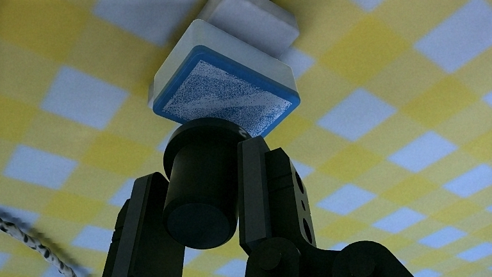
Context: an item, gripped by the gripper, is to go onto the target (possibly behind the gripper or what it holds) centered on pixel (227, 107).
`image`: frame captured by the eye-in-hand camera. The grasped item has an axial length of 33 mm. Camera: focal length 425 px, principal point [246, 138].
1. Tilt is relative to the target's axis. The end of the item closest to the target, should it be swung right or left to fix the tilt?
It should be swung left.

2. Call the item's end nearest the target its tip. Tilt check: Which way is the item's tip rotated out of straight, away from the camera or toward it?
The tip is rotated 17° away from the camera.

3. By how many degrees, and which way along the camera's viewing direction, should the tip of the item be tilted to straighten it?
17° toward the camera

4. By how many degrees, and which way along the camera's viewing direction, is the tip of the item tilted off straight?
17° away from the camera

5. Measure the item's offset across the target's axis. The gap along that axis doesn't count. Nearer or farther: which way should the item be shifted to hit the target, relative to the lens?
Nearer

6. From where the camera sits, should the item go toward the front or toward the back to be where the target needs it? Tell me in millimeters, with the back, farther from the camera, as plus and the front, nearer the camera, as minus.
-8.6 mm

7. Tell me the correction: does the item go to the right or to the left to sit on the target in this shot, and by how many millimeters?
To the right, 6.3 millimeters
